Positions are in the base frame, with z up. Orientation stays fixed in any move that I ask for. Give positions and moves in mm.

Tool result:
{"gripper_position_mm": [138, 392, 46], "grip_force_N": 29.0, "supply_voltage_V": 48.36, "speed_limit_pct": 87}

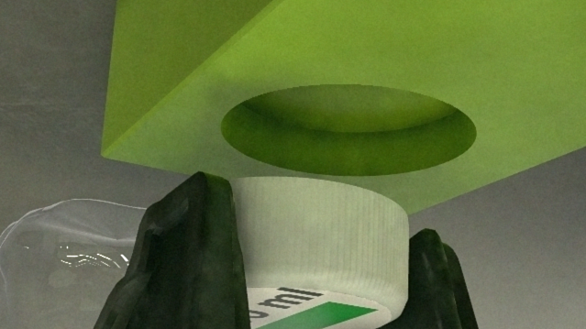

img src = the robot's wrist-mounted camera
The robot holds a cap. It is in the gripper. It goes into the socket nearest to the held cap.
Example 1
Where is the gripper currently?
[138, 392, 46]
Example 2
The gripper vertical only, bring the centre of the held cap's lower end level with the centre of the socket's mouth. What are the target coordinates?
[138, 392, 31]
